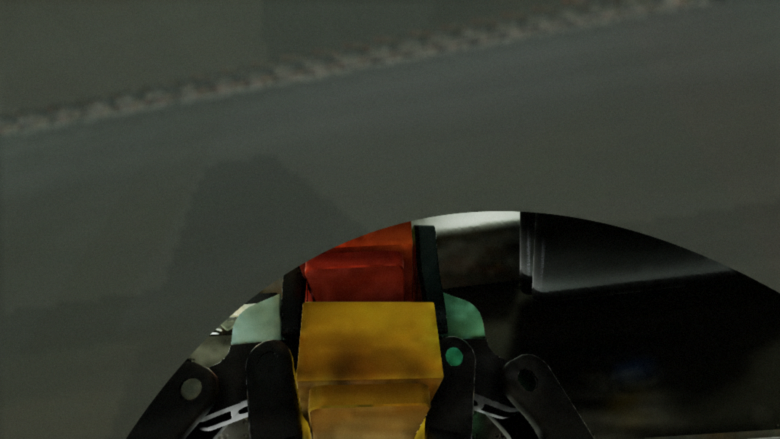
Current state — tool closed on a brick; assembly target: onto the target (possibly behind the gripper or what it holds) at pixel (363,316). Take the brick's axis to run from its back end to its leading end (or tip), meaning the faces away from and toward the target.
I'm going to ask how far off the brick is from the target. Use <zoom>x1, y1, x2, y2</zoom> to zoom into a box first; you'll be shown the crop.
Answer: <zoom>190, 119, 510, 439</zoom>
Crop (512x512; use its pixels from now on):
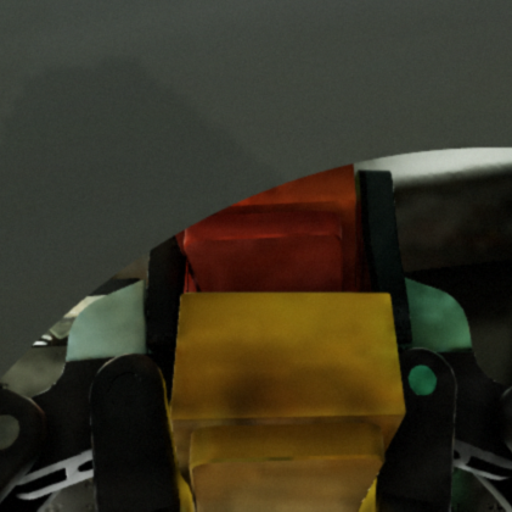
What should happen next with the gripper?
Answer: Twist the brick 8 degrees counterclockwise, as seen from its back end. Then slide it straight on.
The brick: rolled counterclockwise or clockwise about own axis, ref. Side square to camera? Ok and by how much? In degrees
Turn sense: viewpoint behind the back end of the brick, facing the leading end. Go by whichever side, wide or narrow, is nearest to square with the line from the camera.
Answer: clockwise, 3 degrees
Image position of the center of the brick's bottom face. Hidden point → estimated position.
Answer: (276, 376)
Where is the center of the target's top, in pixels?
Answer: (276, 315)
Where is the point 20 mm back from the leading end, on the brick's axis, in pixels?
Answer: (278, 491)
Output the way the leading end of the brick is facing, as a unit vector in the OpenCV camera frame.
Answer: [-0.06, -0.76, 0.64]
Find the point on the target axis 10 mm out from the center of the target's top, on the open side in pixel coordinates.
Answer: (276, 364)
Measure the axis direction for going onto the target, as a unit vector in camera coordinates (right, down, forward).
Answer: [-0.03, -0.78, 0.62]
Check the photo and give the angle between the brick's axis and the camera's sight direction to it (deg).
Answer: 67 degrees
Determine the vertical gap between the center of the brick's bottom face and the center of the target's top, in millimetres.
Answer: 12.1 mm
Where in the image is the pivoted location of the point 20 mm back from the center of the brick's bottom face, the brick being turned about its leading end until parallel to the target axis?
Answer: (275, 492)
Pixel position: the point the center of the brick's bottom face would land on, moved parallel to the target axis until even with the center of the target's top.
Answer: (276, 316)
